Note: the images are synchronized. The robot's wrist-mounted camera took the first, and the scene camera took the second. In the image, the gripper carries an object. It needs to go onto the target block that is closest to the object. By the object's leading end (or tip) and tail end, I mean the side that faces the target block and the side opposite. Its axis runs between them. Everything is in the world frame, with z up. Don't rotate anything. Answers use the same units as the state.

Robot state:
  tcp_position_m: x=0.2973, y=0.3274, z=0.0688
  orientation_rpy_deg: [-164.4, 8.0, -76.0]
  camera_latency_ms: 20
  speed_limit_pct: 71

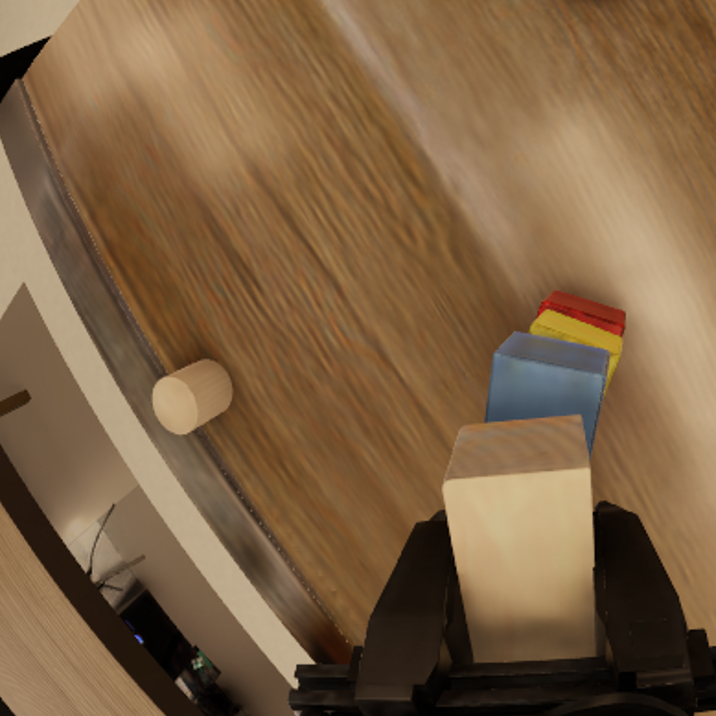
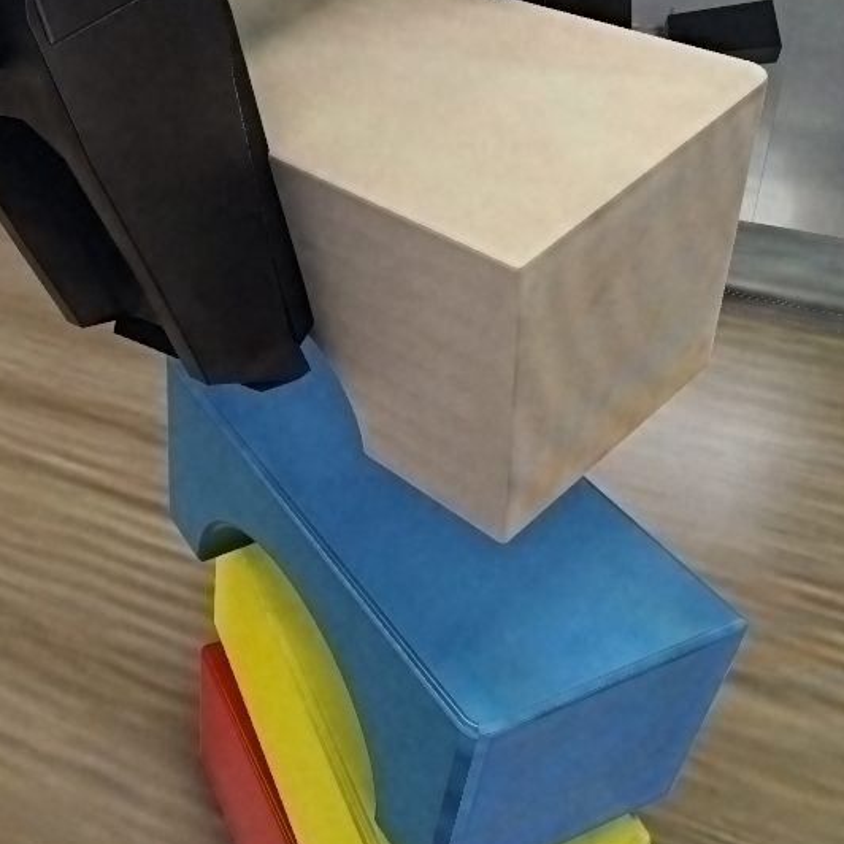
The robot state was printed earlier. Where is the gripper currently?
x=0.2973, y=0.3274, z=0.0688
